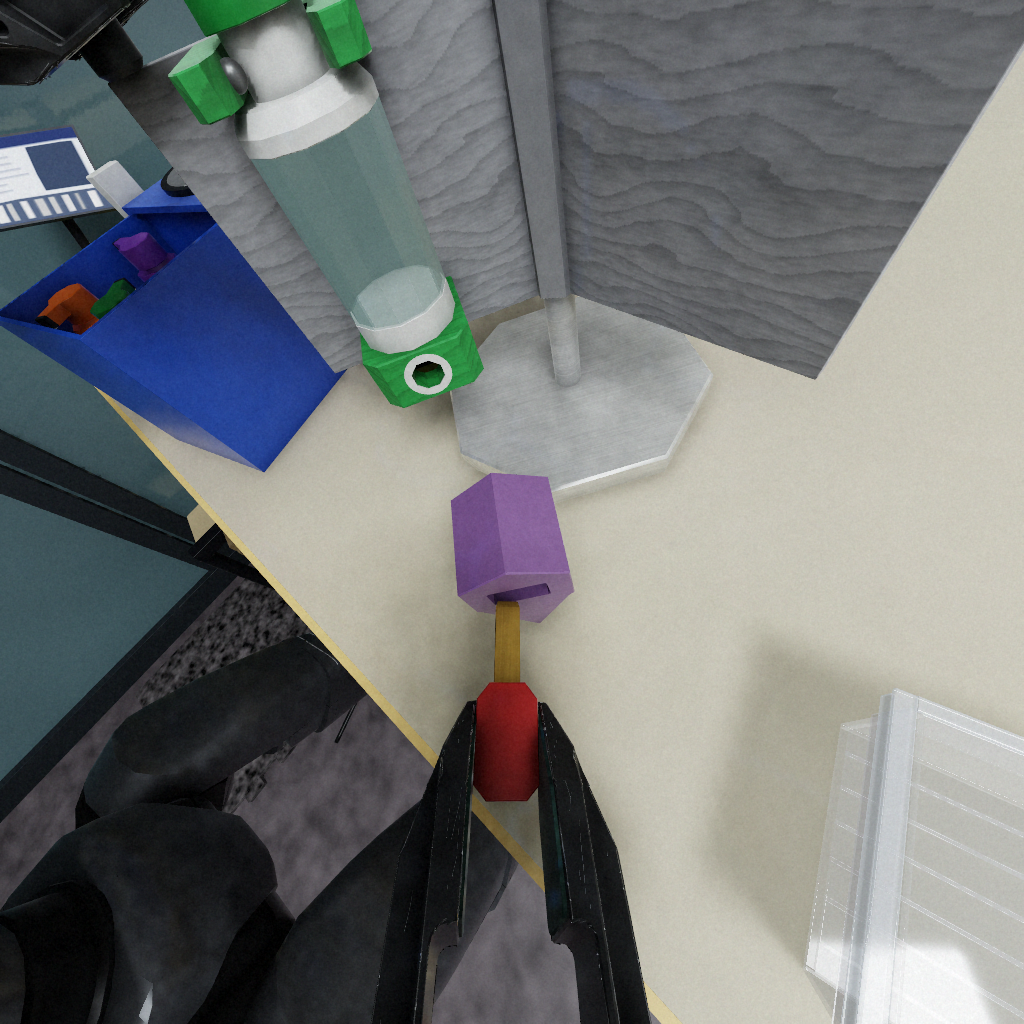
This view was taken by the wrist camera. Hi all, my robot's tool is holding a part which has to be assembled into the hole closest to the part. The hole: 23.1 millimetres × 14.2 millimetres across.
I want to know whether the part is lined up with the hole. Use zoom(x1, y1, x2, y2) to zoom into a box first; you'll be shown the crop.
zoom(350, 530, 620, 800)
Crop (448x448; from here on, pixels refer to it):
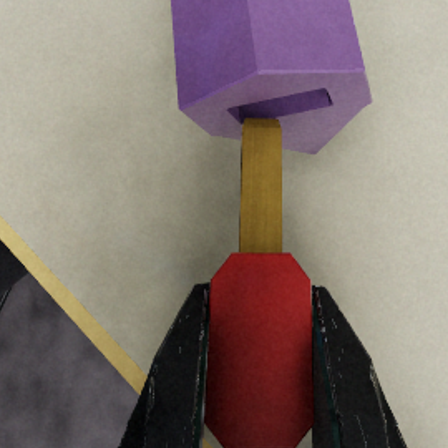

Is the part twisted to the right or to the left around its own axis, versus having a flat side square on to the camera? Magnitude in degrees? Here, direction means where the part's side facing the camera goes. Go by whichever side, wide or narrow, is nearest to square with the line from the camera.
right, 2°
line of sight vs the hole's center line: 72°

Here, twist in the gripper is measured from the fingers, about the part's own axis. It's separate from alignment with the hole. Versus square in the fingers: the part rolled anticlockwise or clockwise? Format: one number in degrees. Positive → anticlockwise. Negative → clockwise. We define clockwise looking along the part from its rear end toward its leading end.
1
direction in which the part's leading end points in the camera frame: [0.00, -0.87, 0.50]
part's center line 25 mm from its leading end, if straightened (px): (277, 234)

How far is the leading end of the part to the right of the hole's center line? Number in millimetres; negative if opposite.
-4.9
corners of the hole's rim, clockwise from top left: (225, 108), (325, 87), (333, 105), (241, 124)

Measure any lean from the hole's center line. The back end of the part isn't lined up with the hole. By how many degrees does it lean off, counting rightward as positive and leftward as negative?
-8°

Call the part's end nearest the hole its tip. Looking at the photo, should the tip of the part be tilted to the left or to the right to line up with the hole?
To the left.
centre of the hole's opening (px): (281, 107)
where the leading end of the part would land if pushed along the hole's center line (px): (260, 109)
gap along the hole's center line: 2.2 mm
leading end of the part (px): (261, 118)

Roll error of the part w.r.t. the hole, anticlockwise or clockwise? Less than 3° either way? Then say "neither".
clockwise
